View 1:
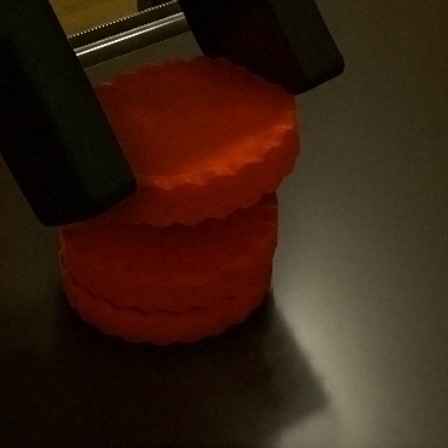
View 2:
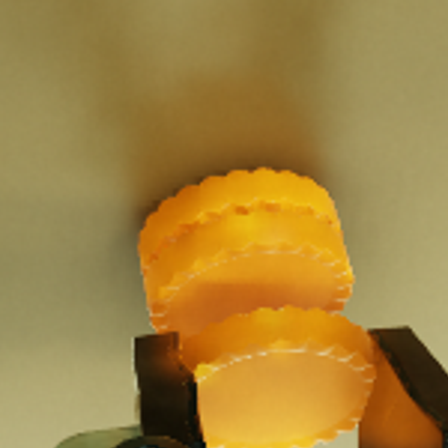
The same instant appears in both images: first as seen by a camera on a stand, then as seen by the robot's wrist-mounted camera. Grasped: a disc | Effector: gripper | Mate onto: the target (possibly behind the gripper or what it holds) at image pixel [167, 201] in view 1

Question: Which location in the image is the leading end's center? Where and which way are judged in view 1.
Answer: (184, 154)
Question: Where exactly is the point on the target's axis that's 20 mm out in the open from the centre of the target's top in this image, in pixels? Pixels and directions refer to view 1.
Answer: (161, 84)
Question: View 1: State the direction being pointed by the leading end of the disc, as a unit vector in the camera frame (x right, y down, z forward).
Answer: [0.14, 0.84, 0.52]
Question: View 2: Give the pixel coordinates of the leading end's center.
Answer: (269, 367)
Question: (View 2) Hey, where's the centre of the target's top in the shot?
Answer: (252, 305)
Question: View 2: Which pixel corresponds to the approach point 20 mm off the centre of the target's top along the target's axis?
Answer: (278, 420)
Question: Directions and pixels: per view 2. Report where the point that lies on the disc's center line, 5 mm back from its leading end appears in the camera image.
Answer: (273, 394)
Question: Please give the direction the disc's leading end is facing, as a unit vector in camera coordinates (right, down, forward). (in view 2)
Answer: [-0.04, -0.79, 0.61]
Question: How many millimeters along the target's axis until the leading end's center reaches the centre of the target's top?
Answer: 10 mm
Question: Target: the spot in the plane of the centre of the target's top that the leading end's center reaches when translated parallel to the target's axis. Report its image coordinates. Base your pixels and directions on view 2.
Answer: (257, 314)
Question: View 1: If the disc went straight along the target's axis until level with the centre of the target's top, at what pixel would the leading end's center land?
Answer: (187, 208)
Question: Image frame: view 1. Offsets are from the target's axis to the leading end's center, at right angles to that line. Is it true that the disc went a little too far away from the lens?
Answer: No
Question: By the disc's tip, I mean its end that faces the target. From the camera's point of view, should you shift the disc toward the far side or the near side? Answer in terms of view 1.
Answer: The far side
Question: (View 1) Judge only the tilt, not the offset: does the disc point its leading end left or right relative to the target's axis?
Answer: Right
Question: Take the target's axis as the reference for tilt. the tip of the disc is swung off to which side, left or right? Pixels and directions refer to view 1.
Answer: right
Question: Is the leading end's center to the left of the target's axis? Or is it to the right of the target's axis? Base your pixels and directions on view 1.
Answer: Right
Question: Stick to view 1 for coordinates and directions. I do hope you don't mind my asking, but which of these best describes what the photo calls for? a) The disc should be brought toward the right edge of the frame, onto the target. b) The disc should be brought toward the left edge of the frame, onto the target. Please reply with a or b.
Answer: b
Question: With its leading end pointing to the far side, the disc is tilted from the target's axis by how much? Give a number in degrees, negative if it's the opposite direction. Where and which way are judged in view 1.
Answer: -1
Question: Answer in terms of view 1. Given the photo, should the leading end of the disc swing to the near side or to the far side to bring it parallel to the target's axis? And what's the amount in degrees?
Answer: Far side, 1°
